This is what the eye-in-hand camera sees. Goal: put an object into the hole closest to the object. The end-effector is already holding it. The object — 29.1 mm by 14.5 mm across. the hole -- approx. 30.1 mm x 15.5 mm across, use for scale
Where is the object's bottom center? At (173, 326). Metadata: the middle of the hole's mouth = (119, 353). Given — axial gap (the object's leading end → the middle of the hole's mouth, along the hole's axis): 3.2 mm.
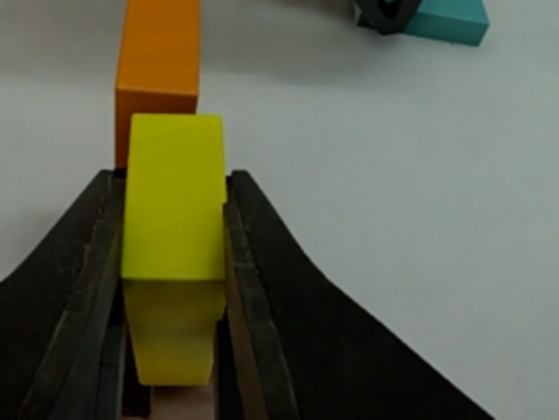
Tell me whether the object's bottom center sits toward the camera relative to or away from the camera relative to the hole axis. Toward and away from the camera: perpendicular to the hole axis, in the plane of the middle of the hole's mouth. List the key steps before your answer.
Bottom at (173, 326), hole at (119, 353)
Gap along the axis ≈ 3.2 mm
Pushed straight in, it lands at (172, 330)
Its miss has a component of 28.5 px away from the camera
Scale that way ≈ 3.99 px/mm
Offset = 28.5 / 3.99 = 7.1 mm
So: away
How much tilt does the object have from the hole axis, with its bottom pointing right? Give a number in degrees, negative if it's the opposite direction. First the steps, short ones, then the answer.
Bottom at (173, 326)
50 mm back along its center line: (175, 220)
If it were straight, that would be at (196, 224)
The difference has a component of 20.8 px left
At about 6.45 px/mm, that's 20.8 / 6.45 = 3.2 mm
Its upper end leans asin(3.2 / 50) = 4° that way, so its bottom points right
So: 4
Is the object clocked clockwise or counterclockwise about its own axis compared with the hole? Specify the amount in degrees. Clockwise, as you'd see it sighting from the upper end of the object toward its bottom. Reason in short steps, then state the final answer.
Across its bottom, its midline runs from (141, 325) to (206, 326)
Matched to the hole, that would run from (141, 324) to (206, 327)
So it's rolled about 2° counterclockwise
So: counterclockwise, 2°
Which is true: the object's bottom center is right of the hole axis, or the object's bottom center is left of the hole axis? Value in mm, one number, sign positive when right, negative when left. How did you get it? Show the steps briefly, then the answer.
Bottom at (173, 326), hole at (119, 353)
Gap along the axis ≈ 3.2 mm
Pushed straight in, it lands at (172, 330)
Its miss has a component of 50.5 px right
Scale that way ≈ 4.47 px/mm
Offset = 50.5 / 4.47 = 11.3 mm
So: 11.3
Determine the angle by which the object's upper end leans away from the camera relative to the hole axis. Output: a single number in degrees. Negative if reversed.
1
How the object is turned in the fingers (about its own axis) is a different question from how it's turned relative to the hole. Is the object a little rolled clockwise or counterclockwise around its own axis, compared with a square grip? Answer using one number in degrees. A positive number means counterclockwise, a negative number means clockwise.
1
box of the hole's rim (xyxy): [78, 291, 157, 418]
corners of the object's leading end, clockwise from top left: (143, 269), (204, 270), (208, 386), (139, 385)
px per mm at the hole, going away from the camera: 4.0
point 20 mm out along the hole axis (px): (118, 326)
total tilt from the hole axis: 4°
